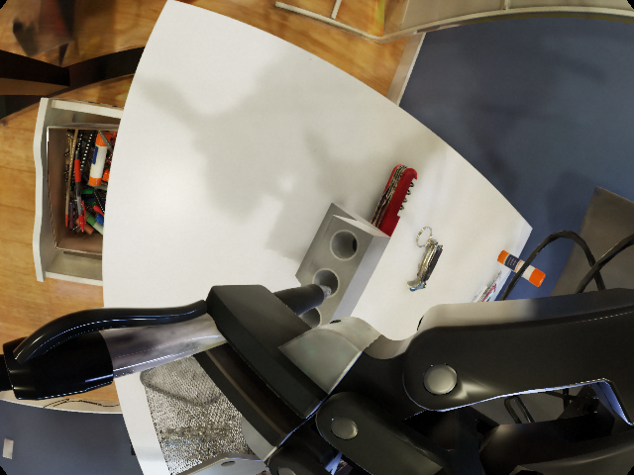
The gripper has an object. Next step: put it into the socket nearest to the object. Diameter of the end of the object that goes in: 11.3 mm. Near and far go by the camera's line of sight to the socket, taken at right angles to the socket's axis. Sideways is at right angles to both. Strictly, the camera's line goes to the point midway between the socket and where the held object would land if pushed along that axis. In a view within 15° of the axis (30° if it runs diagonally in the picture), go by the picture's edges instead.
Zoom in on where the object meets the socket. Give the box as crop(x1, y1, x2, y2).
crop(280, 250, 380, 350)
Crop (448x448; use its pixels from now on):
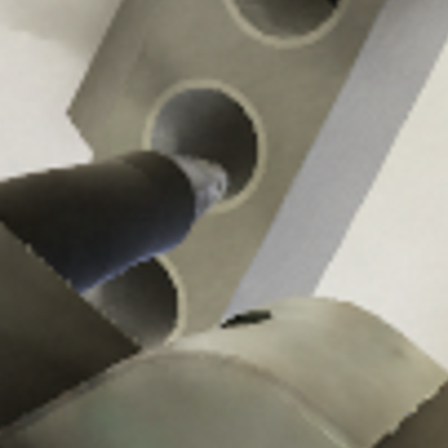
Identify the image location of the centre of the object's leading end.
[211, 179]
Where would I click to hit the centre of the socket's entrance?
[203, 146]
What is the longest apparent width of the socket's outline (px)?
119 px
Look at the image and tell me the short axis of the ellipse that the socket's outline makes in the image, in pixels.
106 px
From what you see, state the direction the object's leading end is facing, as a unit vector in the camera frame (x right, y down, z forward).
[0.38, 0.06, 0.92]
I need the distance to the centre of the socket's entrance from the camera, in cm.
14.6 cm
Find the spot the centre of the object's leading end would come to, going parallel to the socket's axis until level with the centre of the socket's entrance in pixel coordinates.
[213, 179]
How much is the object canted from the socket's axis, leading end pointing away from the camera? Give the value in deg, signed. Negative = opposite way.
5
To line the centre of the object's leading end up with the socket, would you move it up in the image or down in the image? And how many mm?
up, 4.1 mm
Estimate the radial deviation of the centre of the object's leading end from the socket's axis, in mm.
4.1 mm
